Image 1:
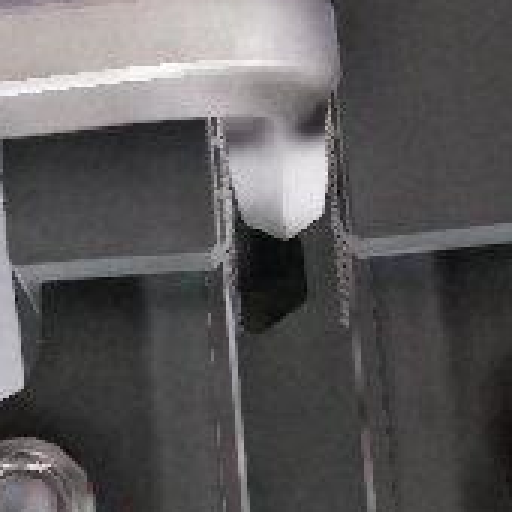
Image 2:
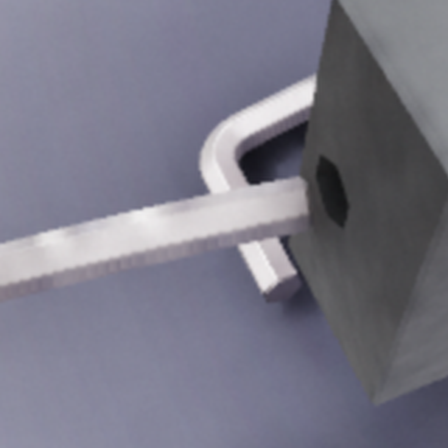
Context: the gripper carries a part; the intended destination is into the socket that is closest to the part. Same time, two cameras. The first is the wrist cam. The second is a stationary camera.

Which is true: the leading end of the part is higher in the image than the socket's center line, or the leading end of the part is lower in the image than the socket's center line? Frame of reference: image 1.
Higher
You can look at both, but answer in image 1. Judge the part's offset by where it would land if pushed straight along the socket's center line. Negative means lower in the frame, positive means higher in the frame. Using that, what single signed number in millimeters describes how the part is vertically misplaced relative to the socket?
+4.8 mm
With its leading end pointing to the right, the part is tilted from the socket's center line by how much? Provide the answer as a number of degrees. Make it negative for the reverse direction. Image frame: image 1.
-10
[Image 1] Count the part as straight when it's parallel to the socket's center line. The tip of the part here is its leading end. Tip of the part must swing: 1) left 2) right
2
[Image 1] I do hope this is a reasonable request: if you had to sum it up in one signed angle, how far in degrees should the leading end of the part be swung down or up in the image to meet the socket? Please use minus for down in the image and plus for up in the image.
+8°
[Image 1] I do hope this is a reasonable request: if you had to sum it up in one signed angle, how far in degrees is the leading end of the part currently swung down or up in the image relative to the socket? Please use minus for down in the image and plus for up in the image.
-8°
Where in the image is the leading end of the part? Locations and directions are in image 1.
(280, 194)
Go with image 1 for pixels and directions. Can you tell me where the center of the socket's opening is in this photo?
(251, 274)
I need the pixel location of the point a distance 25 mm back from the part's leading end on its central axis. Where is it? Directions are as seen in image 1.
(277, 153)
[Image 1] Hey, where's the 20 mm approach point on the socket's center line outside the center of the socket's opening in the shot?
(174, 304)
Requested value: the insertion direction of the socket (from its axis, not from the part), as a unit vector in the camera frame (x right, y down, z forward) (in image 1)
[0.19, 0.05, 0.98]
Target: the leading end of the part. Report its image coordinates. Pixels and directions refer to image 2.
(308, 202)
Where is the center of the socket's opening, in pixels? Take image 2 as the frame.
(331, 191)
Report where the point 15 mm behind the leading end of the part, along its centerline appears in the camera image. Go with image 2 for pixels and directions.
(156, 234)
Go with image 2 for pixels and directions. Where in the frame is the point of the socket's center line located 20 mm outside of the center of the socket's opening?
(125, 259)
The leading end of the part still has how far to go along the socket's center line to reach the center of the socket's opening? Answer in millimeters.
0.8 mm
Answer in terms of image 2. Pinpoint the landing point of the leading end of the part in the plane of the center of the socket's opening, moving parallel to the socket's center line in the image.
(315, 200)
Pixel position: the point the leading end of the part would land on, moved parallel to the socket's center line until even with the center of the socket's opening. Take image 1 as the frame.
(283, 194)
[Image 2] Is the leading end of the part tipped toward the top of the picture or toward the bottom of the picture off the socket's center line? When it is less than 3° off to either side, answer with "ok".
Down
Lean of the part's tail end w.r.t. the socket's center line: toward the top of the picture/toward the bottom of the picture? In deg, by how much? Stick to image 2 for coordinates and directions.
6° up
